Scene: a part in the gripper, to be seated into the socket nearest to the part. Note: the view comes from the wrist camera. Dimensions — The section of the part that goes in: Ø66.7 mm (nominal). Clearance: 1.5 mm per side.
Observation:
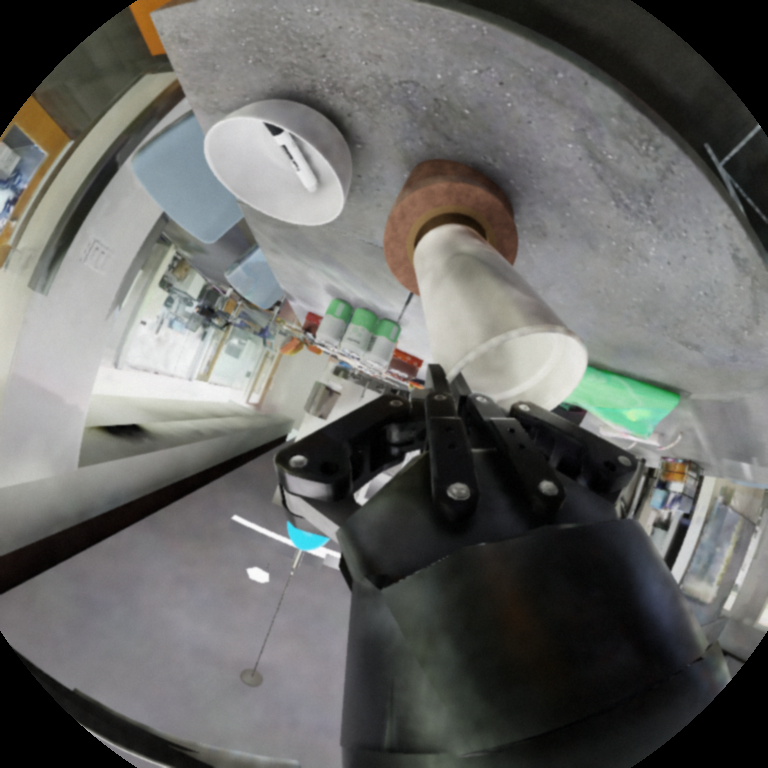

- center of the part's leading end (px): [449, 256]
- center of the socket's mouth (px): [452, 247]
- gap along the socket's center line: 17.9 mm
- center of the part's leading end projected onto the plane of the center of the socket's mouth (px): [447, 248]

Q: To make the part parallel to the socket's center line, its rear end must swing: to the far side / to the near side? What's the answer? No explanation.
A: near side
